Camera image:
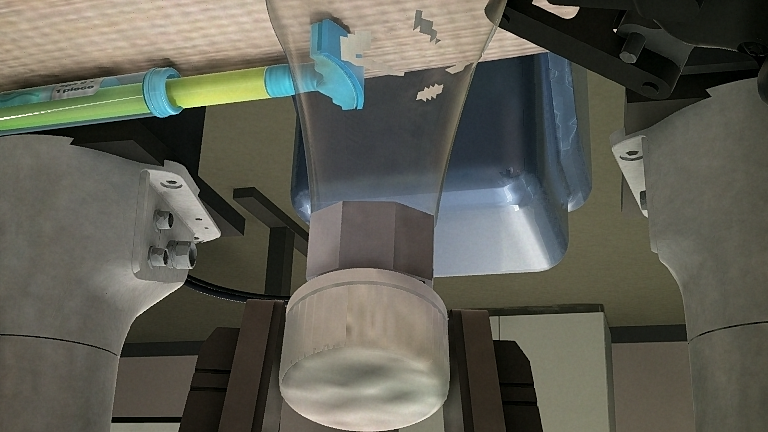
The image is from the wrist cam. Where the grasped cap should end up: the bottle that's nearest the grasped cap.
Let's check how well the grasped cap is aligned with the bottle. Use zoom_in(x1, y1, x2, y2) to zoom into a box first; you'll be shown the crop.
zoom_in(220, 162, 490, 432)
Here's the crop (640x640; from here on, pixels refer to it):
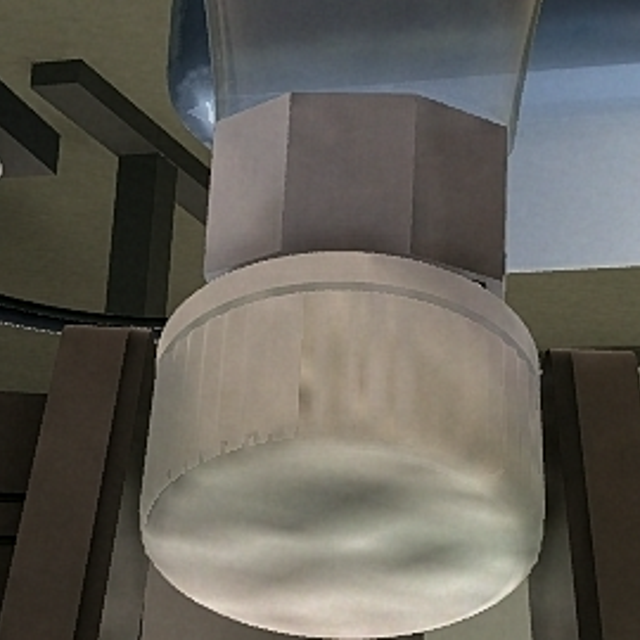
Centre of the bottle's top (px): (357, 296)
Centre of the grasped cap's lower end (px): (347, 368)
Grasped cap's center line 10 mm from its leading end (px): (344, 472)
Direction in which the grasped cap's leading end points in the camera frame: [0.02, -0.75, 0.66]
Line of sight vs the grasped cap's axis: 55 degrees
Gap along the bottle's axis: 6 mm
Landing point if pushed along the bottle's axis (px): (351, 296)

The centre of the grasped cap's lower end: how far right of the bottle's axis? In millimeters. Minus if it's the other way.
-1

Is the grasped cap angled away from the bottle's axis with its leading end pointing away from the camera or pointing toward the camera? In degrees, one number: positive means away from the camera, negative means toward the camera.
+21

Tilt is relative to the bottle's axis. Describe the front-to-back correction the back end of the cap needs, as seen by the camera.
Leaning away from the camera
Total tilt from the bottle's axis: 21 degrees
